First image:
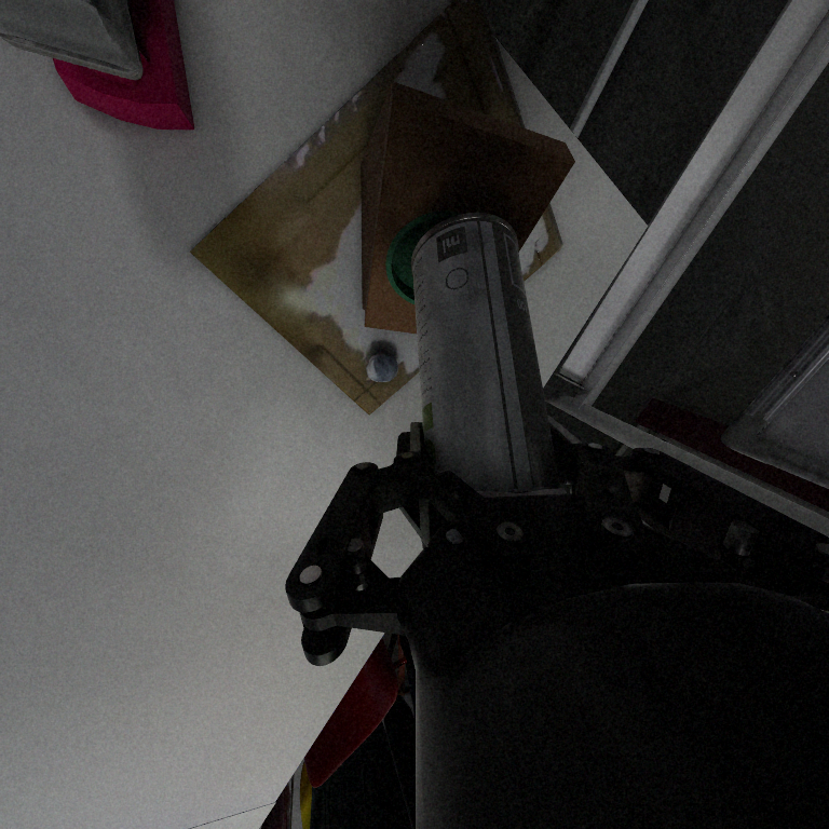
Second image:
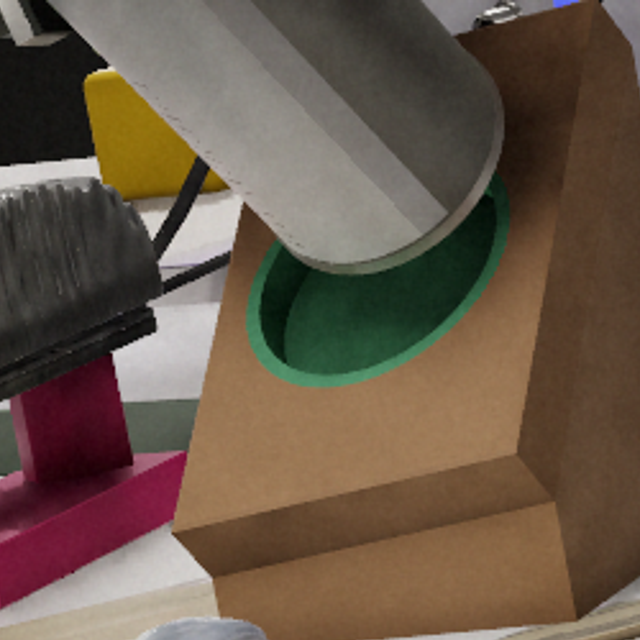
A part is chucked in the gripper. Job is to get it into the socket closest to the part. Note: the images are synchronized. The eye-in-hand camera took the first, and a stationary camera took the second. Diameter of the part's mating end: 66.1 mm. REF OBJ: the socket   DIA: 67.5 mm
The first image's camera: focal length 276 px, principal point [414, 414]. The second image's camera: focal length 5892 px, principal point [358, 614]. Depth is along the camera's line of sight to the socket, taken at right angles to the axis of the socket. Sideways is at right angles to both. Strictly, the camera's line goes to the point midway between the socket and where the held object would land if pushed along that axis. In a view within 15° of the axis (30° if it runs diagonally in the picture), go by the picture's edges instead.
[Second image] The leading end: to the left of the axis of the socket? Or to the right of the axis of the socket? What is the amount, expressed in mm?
18.3 mm right
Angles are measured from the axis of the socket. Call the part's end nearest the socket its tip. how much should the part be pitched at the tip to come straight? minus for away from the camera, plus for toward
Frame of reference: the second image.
+10°
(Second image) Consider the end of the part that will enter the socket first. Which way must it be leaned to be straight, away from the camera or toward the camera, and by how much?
Toward the camera, 10°
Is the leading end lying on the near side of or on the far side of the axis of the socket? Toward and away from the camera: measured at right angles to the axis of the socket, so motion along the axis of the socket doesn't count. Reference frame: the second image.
Far side
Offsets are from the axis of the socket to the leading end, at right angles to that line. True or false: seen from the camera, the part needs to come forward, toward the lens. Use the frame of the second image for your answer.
True
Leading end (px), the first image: [462, 261]
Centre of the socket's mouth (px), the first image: [438, 267]
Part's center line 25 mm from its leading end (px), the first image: [466, 295]
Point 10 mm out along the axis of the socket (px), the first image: [439, 277]
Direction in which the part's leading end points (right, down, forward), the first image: [-0.06, -0.97, 0.24]
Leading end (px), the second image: [384, 157]
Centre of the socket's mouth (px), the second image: [376, 265]
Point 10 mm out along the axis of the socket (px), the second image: [356, 240]
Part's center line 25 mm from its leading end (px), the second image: [337, 106]
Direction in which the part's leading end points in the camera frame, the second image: [0.47, 0.43, 0.77]
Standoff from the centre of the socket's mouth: 16.7 mm
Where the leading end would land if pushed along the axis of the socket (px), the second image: [417, 198]
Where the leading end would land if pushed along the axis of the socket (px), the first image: [460, 244]
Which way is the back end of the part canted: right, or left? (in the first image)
It's canted left.
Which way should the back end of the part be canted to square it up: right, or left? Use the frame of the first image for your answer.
It should be canted right.
